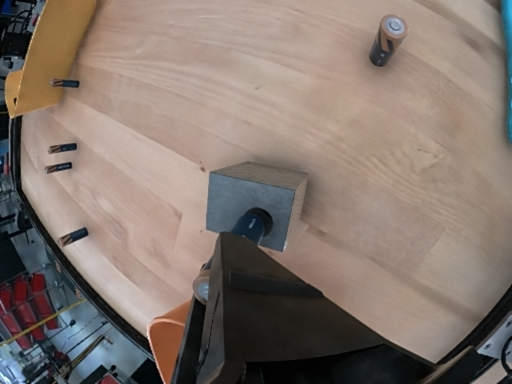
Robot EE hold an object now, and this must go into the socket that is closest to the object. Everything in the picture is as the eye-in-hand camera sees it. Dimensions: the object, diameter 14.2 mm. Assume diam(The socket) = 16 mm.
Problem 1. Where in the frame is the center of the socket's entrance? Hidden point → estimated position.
(257,222)

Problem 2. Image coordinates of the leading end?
(250,226)

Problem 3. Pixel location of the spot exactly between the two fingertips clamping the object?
(224,254)

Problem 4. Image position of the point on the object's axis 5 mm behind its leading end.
(248,231)

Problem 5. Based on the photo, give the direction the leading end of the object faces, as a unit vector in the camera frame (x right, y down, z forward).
[0.23, -0.30, 0.93]

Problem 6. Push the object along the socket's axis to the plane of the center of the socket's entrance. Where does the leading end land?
(253,224)

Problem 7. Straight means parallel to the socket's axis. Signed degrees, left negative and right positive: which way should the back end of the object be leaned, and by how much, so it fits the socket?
-6°

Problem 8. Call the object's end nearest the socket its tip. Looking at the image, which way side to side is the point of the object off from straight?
Left

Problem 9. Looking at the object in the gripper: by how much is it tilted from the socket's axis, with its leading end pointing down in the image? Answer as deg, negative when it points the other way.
-4
